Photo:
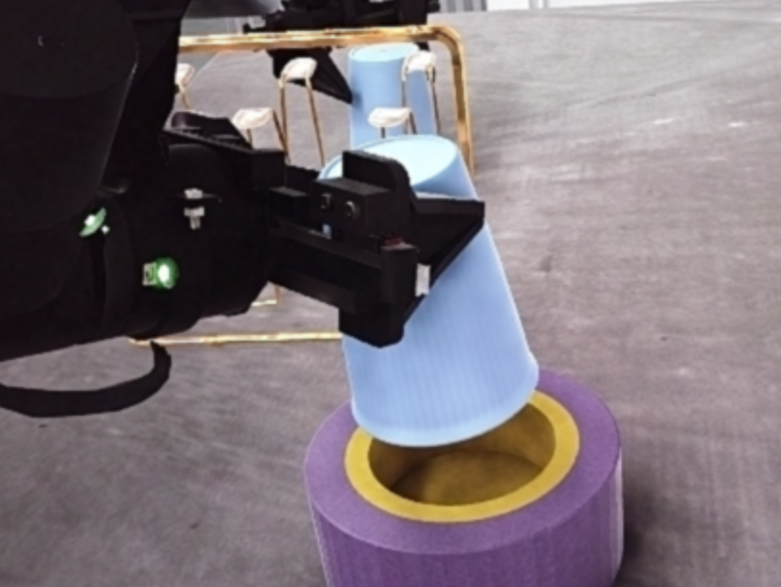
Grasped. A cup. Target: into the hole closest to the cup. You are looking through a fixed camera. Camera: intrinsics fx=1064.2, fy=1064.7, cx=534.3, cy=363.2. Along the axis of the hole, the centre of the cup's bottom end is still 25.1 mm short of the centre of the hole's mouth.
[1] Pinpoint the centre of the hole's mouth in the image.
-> (462, 444)
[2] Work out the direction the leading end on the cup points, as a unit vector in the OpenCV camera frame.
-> [0.16, 0.82, 0.55]
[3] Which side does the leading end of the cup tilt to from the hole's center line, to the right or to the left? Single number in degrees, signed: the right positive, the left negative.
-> 6
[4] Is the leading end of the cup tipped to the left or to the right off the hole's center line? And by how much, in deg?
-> Right, 6°
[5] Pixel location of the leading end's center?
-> (445, 387)
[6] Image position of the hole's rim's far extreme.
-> (455, 392)
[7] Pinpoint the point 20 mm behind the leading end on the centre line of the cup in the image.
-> (435, 350)
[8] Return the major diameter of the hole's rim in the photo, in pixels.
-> 189 px
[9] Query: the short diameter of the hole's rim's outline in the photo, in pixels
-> 112 px
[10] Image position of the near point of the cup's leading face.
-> (452, 444)
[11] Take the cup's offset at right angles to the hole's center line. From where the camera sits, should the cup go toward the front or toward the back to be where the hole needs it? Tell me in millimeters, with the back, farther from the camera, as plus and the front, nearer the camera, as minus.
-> -9.5 mm
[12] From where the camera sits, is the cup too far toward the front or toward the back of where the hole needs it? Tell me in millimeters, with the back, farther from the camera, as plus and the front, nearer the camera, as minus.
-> +9.5 mm
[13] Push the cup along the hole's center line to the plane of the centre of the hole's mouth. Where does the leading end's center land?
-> (451, 433)
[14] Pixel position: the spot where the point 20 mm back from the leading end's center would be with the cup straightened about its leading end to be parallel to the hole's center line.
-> (440, 349)
